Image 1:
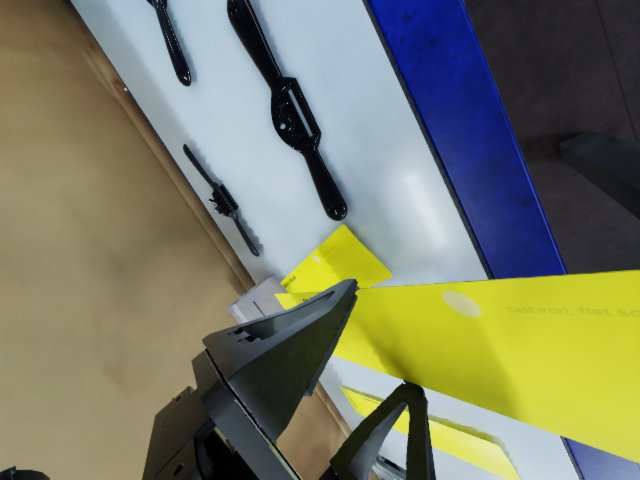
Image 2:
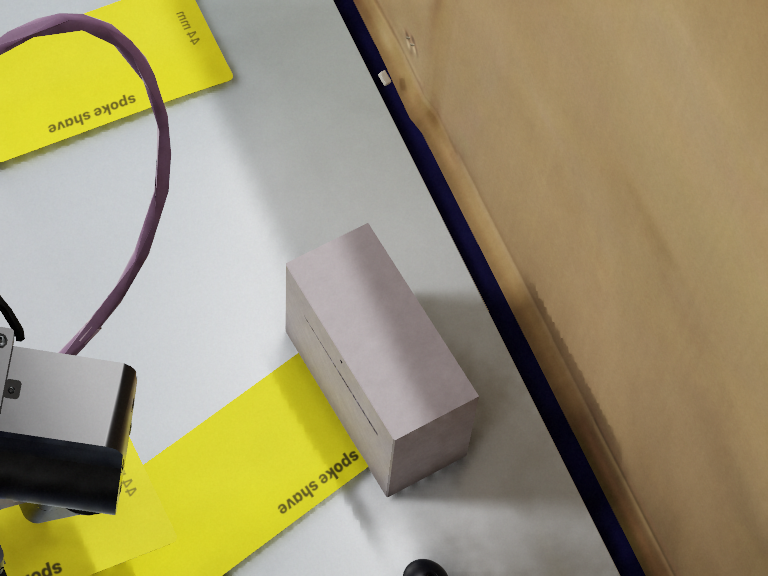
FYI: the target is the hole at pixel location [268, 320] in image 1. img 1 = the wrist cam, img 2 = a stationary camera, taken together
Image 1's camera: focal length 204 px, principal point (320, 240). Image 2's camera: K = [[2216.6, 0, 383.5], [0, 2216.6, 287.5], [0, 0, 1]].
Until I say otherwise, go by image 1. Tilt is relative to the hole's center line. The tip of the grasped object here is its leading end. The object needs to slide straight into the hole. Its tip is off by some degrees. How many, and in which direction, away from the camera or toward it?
4 degrees, away from the camera.

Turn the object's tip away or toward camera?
toward

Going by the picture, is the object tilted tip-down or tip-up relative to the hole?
tip-up

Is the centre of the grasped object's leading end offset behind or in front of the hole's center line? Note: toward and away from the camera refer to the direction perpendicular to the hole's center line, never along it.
In front

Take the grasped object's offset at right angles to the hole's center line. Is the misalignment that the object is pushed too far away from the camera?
No
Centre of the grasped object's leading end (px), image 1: (292, 320)
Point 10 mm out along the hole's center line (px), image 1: (270, 319)
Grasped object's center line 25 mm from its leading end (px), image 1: (303, 322)
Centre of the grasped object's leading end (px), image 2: (147, 474)
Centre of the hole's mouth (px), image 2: (340, 375)
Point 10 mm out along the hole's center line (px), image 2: (323, 383)
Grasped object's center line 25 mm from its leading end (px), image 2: (100, 493)
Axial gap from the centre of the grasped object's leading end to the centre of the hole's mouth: 113 mm
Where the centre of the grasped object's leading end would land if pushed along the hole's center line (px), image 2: (348, 372)
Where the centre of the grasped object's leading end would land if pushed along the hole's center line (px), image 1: (256, 325)
